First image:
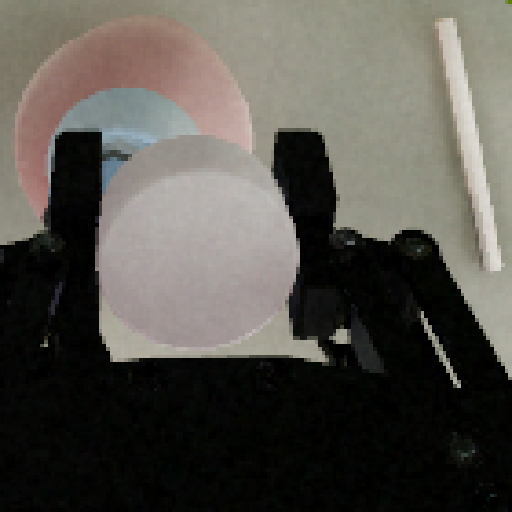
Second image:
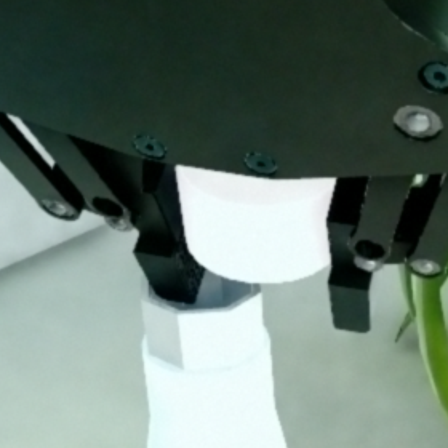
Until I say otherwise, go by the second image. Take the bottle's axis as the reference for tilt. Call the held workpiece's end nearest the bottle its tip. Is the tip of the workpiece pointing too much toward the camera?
No

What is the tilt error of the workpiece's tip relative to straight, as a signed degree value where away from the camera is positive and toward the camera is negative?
+10.5°

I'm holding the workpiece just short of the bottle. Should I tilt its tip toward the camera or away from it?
Toward the camera.

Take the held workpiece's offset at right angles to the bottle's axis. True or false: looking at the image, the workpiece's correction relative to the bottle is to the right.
False

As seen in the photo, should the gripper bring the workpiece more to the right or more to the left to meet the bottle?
It should bring it more to the left.
